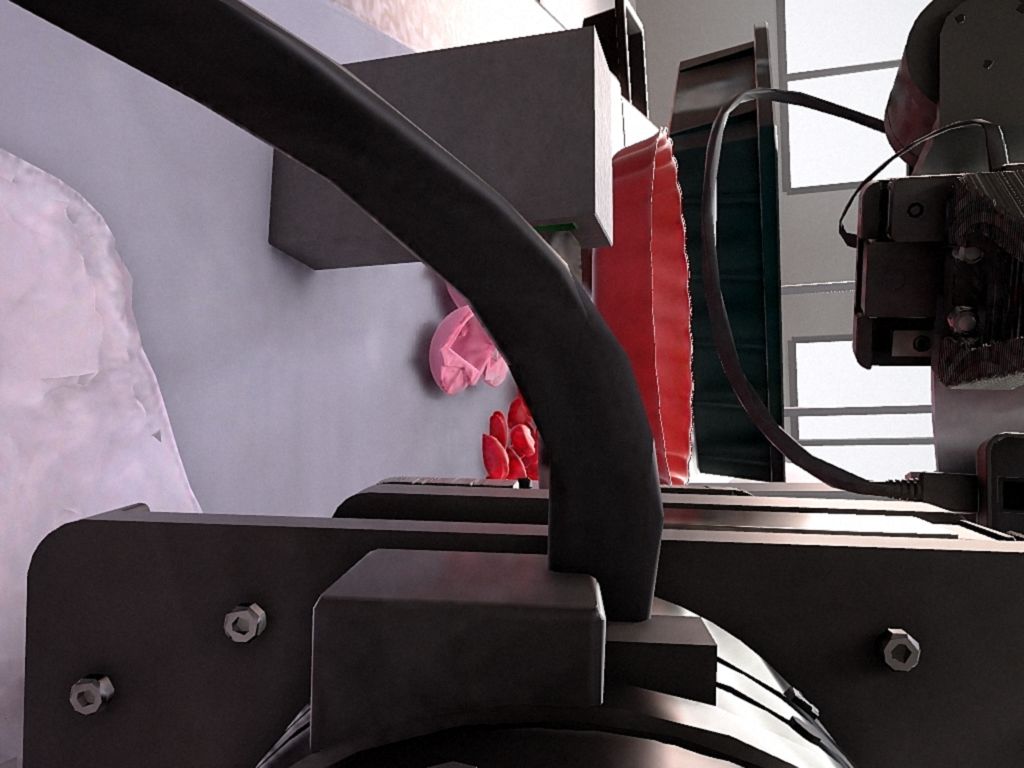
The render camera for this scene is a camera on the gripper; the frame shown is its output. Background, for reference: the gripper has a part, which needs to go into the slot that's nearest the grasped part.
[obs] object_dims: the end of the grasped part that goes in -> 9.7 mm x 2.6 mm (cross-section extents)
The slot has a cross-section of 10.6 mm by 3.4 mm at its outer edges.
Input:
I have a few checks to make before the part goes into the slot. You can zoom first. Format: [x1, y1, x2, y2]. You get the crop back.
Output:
[510, 160, 620, 270]
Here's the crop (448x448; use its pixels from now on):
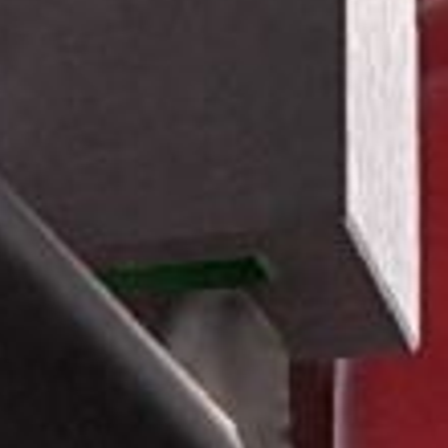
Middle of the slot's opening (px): [162, 276]
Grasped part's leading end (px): [204, 292]
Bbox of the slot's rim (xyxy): [54, 256, 269, 296]
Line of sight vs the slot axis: 70°
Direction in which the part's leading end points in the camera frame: [-0.01, -1.00, 0.02]
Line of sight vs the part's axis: 79°

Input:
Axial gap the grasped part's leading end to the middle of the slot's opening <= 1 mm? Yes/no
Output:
Yes
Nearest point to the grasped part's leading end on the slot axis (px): [162, 282]

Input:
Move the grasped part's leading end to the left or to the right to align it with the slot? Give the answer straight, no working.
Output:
Left

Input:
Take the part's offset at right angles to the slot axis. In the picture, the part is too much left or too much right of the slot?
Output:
Too much right

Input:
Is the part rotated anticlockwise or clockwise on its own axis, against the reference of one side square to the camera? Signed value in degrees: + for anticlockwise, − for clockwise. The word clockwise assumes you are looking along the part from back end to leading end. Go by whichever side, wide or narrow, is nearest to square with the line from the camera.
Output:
-1

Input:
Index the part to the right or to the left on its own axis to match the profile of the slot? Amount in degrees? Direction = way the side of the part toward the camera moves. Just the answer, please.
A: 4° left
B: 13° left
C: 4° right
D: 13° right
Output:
B

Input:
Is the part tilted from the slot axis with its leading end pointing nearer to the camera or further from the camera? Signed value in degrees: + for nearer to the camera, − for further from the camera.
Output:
8

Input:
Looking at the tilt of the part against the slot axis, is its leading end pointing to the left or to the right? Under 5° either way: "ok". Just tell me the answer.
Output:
ok
